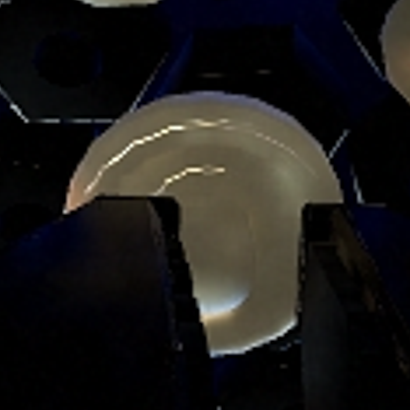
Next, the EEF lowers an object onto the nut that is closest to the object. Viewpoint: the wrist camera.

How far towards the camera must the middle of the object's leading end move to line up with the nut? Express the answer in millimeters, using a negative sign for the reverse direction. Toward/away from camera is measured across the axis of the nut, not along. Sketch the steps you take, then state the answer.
Leading end at (202, 217), nut at (249, 139)
Gap along the axis ≈ 4.5 mm
Pushed straight on, it lands at (206, 150)
Its miss has a component of 13.2 px away from the camera
Scale that way ≈ 18.16 px/mm
Offset = 13.2 / 18.16 = 0.7 mm
Answer: 0.7
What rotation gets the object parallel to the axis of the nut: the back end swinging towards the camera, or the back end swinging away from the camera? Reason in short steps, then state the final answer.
If it were straight, the object would be seen about 40° from end-on
It's seen about 26° from end-on
Its back end leans 40 - 26 = 14° towards the camera, so its leading end points away from the camera
Answer: Away
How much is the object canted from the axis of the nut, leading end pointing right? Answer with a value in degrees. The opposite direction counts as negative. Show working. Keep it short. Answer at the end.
Leading end at (202, 217)
10 mm back along its center line: (218, 331)
If it were straight, that would be at (192, 382)
The difference has a component of 23.3 px right
At about 25.98 px/mm, that's 23.3 / 25.98 = 0.9 mm
Its back end leans asin(0.9 / 10) = 5° that way, so its leading end points left
Answer: -5
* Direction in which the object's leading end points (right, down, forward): [0.06, -0.46, 0.89]
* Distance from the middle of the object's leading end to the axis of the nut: 2.0 mm
